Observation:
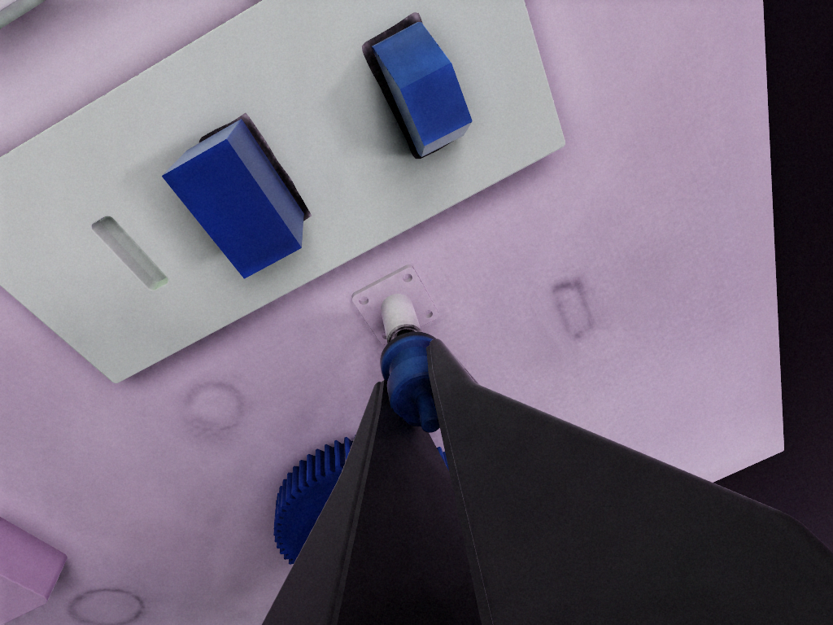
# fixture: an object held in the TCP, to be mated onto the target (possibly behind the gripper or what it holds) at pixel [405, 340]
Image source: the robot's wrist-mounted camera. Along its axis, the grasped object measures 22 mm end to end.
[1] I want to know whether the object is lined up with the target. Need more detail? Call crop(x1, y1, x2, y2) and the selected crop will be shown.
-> crop(300, 330, 470, 500)
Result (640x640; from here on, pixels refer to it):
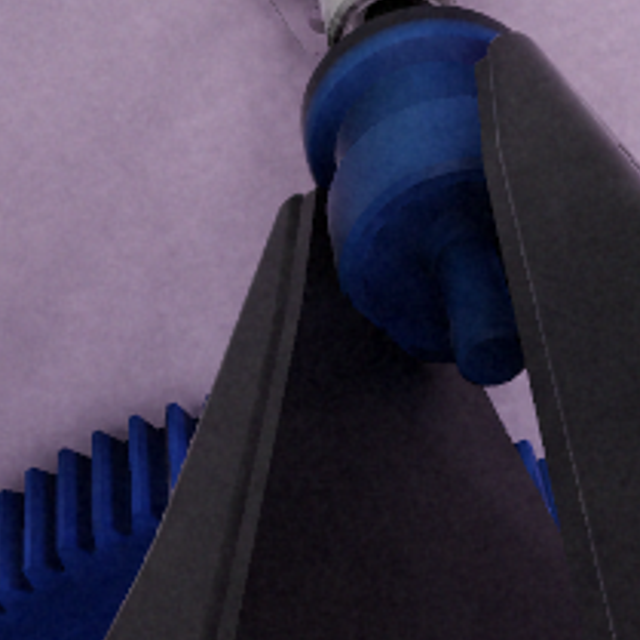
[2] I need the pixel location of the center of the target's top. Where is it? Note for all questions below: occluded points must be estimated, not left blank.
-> (396, 38)
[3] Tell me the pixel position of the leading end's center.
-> (422, 107)
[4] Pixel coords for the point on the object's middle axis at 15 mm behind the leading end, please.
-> (468, 269)
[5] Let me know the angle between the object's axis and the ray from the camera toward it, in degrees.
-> 35
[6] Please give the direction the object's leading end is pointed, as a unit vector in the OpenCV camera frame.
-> [-0.16, -0.47, 0.87]
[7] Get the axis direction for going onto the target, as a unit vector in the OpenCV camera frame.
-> [-0.17, -0.51, 0.84]
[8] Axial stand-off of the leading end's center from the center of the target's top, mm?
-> 7.0 mm
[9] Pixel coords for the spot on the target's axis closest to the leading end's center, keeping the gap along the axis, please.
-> (415, 106)
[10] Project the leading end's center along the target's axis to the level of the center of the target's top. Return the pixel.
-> (403, 39)
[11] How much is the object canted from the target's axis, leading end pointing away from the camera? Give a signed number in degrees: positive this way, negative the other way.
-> 3
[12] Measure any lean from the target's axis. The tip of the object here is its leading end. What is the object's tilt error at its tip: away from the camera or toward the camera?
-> The tip is off by 3° away from the camera.
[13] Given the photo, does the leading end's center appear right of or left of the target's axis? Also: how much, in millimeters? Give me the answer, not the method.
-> 0.4 mm right
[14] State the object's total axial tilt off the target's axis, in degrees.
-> 3
